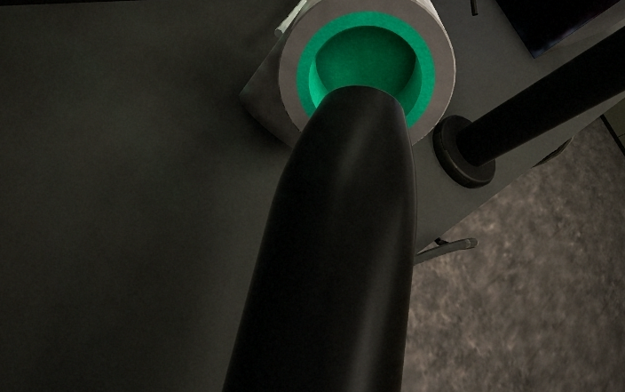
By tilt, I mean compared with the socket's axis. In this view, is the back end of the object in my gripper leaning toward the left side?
Yes

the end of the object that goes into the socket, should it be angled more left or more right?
left

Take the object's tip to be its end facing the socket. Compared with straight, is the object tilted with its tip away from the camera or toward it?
It's tilted with its tip toward the camera.
